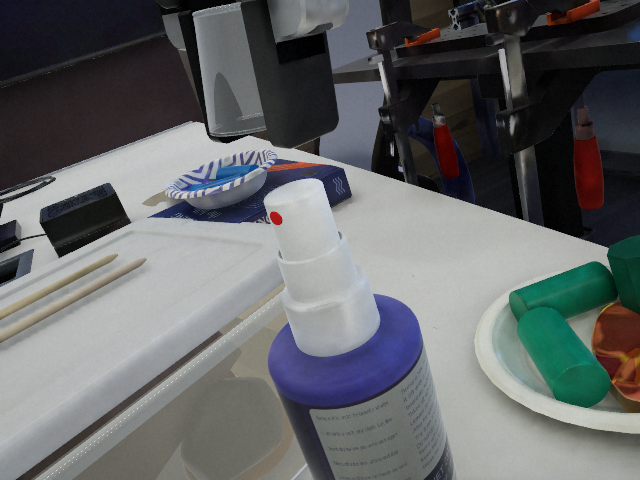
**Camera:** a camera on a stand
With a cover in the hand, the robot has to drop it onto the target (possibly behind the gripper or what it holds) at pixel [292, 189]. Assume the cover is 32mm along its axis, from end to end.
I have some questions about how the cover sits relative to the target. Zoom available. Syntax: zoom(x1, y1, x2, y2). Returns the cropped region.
zoom(110, 0, 430, 320)
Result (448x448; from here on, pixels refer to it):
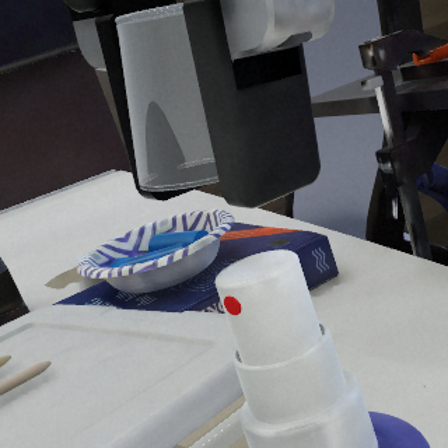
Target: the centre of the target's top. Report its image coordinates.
[255, 265]
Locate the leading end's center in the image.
[201, 174]
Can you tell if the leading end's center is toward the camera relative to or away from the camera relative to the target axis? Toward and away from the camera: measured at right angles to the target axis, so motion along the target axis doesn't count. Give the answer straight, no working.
away
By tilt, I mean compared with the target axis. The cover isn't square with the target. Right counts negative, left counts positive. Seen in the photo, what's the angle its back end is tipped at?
-6.4°
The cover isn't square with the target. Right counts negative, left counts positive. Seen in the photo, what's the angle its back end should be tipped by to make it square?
6.4°
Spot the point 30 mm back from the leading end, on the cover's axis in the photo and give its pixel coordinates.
[166, 17]
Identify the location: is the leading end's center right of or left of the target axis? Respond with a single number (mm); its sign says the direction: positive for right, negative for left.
-4
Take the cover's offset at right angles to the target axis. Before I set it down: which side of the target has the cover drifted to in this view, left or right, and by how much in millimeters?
Left, 4 millimeters
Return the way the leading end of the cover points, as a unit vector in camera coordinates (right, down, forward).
[0.17, 0.90, 0.40]
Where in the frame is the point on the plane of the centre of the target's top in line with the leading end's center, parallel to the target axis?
[230, 257]
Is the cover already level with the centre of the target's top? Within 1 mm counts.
no
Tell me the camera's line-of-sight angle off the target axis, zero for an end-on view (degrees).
73.0 deg
